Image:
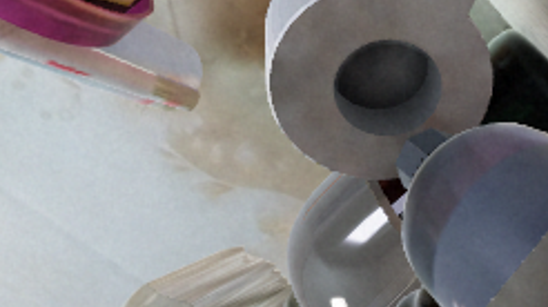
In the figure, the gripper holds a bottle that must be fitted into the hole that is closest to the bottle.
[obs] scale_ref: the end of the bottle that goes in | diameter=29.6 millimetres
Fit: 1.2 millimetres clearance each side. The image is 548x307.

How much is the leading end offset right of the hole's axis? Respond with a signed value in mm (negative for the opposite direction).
2.0

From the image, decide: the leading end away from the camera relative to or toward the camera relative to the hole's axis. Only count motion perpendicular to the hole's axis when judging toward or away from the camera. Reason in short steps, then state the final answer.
Leading end at [428, 160], hole at [390, 90]
Gap along the axis ≈ 19.3 mm
Pushed straight in, it lands at [414, 129]
Its miss has a component of 45.0 px away from the camera
Scale that way ≈ 2.84 px/mm
Offset = 45.0 / 2.84 = 15.8 mm
Final answer: Away

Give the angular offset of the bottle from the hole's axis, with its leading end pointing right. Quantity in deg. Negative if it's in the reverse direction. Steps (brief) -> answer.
Leading end at [428, 160]
30 mm back along its center line: [483, 204]
If it were straight, that would be at [455, 220]
The difference has a component of 32.4 px right
At about 3.9 px/mm, that's 32.4 / 3.9 = 8.3 mm
Its rear end leans asin(8.3 / 30) = 16° that way, so its leading end points left
Final answer: -16
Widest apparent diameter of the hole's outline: 109 px
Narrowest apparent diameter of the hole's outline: 96 px
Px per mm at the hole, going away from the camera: 3.0
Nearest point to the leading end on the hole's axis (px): [402, 119]
